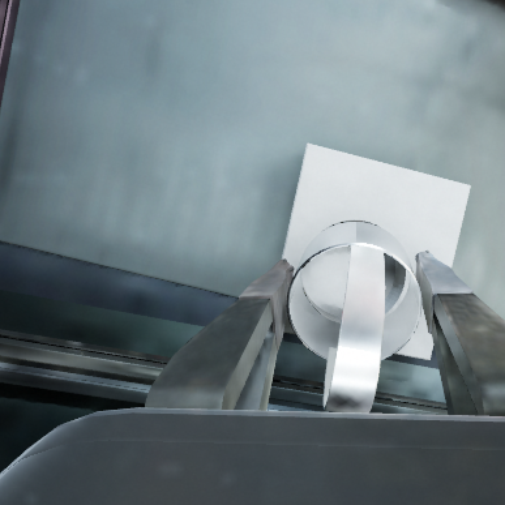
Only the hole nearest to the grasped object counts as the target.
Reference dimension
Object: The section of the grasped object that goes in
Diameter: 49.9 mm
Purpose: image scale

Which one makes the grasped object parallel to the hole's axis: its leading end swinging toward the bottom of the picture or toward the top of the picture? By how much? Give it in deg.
down, 17°

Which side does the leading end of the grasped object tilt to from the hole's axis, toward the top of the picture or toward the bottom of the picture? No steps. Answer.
up

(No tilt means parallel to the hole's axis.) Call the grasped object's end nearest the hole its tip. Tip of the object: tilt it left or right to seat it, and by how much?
Left by 9°

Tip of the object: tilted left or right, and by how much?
Right by 9°

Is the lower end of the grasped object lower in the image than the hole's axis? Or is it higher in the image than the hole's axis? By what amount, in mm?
higher, 0.5 mm
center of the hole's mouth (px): [354, 272]
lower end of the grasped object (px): [354, 276]
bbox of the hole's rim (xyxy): [301, 220, 405, 324]
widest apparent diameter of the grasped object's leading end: 113 px
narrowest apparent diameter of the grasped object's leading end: 105 px
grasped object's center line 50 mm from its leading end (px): [353, 332]
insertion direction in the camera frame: [-0.13, -0.06, 0.99]
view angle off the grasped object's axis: 22°
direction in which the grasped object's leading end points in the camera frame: [0.02, -0.35, 0.94]

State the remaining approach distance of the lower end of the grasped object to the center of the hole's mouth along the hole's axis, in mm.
Hard to tell from nearly end-on: about 15 to 37 mm. A side view would settle it.
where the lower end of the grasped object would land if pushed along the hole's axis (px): [347, 272]
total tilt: 19°
